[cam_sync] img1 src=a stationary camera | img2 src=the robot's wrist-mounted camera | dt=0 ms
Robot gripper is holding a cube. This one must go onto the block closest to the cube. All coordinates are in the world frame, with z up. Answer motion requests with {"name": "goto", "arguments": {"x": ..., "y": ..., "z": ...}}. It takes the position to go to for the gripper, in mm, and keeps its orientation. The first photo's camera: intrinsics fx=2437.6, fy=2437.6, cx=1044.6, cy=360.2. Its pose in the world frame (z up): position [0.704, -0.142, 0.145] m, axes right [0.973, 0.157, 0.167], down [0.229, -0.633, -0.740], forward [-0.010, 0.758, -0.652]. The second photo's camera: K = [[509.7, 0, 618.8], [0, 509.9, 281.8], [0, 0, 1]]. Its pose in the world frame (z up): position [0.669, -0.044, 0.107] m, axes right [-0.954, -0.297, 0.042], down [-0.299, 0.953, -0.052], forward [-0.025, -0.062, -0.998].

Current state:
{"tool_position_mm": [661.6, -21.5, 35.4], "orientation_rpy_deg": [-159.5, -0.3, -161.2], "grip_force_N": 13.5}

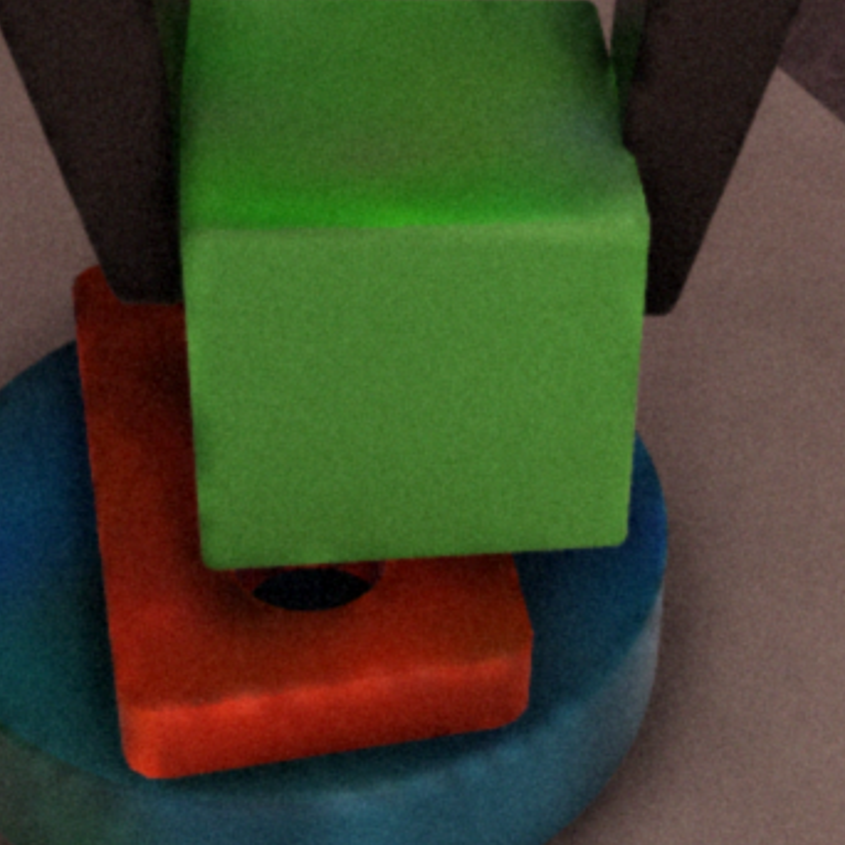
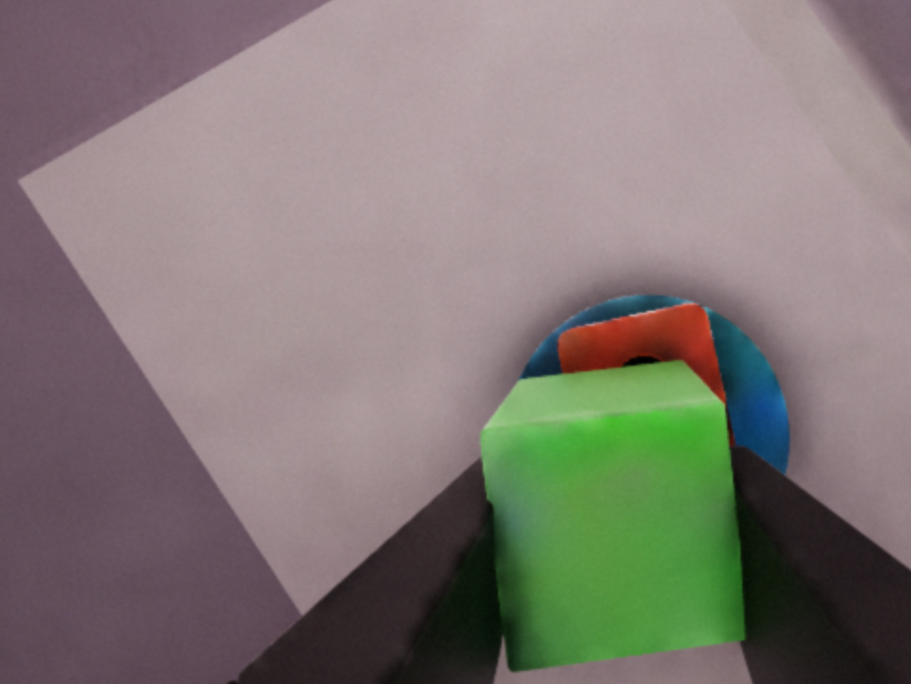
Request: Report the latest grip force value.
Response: 13.5 N

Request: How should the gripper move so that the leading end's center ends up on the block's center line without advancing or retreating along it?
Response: {"name": "goto", "arguments": {"x": 654.3, "y": -24.2, "z": 35.4}}
